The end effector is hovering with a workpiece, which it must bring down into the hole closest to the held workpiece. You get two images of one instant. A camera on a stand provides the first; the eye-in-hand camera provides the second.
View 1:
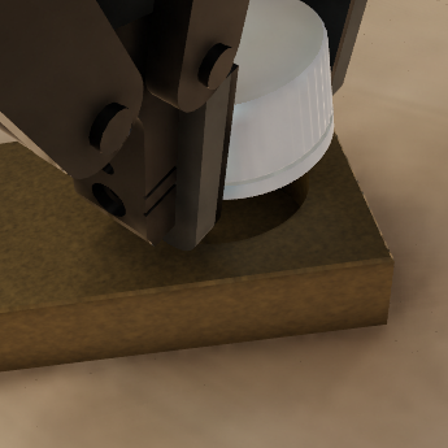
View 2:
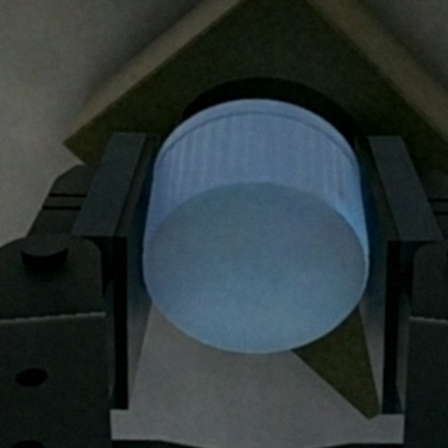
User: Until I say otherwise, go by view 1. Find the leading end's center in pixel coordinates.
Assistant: [237, 134]
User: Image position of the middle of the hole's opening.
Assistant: [215, 184]
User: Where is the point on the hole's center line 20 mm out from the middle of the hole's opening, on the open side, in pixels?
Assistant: [207, 86]
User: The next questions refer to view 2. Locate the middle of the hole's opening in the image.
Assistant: [269, 164]
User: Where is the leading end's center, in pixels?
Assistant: [256, 185]
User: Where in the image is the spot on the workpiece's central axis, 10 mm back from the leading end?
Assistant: [255, 232]
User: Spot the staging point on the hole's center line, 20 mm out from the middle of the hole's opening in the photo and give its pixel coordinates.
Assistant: [249, 250]
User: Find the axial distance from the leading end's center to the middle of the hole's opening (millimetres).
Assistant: 12
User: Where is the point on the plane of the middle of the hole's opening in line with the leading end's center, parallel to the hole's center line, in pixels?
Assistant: [267, 137]
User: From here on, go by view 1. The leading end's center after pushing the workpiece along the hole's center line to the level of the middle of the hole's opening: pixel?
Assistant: [240, 192]
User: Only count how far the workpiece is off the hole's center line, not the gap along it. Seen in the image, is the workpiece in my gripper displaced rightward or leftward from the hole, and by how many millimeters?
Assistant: Rightward, 4 mm
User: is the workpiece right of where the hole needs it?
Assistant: yes
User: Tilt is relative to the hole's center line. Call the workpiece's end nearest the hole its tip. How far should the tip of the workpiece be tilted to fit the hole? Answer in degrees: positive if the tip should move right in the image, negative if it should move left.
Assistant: -5°
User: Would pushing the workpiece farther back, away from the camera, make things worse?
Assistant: No
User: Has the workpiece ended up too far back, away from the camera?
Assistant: No
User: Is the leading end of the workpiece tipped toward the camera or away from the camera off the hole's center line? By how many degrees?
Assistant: 7° away
